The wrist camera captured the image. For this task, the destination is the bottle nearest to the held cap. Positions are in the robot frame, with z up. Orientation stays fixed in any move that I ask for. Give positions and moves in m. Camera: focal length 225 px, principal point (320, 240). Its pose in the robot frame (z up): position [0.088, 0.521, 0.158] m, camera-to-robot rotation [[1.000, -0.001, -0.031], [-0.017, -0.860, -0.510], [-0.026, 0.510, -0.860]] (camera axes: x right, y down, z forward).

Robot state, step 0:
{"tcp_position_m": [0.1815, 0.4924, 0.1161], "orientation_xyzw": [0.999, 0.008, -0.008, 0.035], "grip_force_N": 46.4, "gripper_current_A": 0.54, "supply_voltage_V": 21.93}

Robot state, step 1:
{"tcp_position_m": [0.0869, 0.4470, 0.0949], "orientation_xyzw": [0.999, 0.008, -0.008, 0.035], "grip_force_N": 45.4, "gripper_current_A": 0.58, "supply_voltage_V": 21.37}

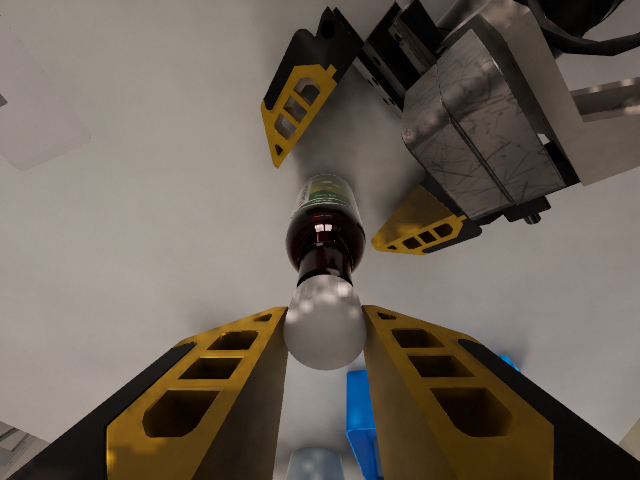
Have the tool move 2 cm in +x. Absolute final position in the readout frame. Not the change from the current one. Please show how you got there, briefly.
Now at [0.0869, 0.4470, 0.0949]
Move by [0.0200, 0.0000, 0.0000]
x: 0.0869 + 0.0200 = 0.1069
y: 0.4470 + 0.0000 = 0.4470
z: 0.0949 + 0.0000 = 0.0949
Answer: [0.1069, 0.4470, 0.0949]
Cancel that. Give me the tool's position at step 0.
[0.1815, 0.4924, 0.1161]
